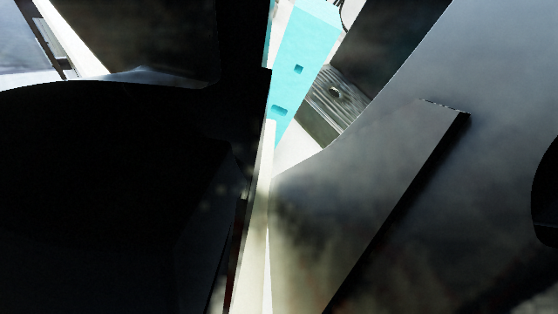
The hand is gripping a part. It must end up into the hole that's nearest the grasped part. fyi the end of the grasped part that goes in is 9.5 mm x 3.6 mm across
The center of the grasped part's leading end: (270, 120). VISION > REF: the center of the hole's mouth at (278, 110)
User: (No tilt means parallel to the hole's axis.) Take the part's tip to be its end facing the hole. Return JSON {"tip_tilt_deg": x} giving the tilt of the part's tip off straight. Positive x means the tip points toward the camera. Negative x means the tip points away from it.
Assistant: {"tip_tilt_deg": 2}

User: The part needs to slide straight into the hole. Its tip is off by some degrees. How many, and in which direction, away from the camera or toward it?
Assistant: 2 degrees, toward the camera.

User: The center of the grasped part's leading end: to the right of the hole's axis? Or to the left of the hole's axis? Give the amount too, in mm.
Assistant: Left, 4.6 mm

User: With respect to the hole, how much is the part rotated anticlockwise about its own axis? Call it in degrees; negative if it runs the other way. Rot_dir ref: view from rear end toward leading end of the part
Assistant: 10

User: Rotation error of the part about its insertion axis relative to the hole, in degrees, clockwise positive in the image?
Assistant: -10

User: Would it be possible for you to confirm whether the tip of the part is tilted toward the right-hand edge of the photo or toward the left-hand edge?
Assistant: It is tilted toward the left-hand edge.

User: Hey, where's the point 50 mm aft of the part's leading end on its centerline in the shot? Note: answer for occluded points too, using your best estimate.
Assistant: (263, 178)

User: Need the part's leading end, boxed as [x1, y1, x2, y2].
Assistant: [264, 117, 276, 122]

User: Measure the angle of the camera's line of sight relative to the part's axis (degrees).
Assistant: 43°

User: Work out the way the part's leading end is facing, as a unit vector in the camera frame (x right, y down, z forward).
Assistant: [0.05, -0.80, 0.60]

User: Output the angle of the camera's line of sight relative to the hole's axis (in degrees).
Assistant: 37°

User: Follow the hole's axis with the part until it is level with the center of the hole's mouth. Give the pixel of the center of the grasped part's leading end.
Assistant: (273, 110)

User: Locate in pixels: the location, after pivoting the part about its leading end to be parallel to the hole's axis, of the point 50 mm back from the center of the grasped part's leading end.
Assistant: (255, 175)
